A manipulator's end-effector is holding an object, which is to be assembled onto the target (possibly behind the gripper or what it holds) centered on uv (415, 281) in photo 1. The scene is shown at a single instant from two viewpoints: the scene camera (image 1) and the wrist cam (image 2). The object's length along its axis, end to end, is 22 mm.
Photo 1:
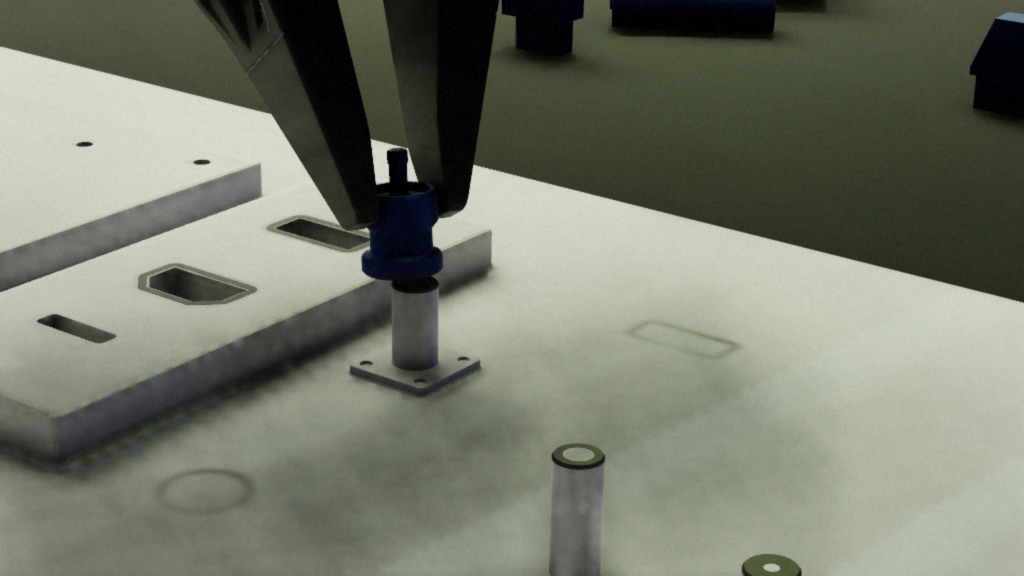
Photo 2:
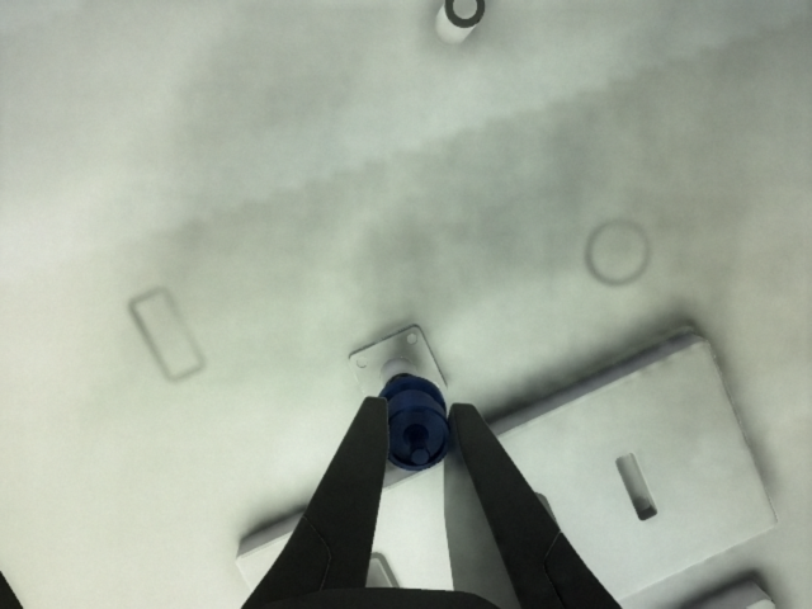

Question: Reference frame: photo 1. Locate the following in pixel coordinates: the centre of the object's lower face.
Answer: (402, 270)
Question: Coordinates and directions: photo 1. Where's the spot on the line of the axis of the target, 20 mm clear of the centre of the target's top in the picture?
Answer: (415, 174)
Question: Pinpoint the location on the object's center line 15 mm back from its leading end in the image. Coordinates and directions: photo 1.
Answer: (398, 187)
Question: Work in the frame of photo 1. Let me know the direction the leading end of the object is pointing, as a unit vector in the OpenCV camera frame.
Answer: [0.03, 0.96, 0.27]
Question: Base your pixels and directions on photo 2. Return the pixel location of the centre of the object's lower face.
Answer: (410, 408)
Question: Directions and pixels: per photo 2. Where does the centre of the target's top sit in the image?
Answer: (404, 393)
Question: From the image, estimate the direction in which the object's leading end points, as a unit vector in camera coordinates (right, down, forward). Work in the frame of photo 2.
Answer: [-0.08, -0.26, 0.96]
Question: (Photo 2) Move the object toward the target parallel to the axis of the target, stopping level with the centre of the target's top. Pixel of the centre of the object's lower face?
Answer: (409, 406)
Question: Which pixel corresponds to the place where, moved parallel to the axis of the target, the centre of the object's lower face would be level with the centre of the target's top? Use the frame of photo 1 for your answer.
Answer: (402, 277)
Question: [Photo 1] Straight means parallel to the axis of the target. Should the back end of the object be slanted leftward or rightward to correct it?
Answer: It should be slanted rightward.
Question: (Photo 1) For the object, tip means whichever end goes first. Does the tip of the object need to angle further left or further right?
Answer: Further left
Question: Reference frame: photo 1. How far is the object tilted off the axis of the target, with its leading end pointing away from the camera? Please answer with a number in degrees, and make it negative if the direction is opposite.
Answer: -6
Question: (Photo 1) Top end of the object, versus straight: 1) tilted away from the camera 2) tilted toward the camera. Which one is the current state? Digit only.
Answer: 1
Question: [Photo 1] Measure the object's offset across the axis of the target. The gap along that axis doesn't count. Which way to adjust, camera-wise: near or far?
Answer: Near.
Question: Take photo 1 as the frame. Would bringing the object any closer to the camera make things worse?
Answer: No
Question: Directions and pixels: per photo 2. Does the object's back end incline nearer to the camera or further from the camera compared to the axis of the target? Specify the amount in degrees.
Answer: Further, 6°
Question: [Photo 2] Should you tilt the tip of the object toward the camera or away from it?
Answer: away
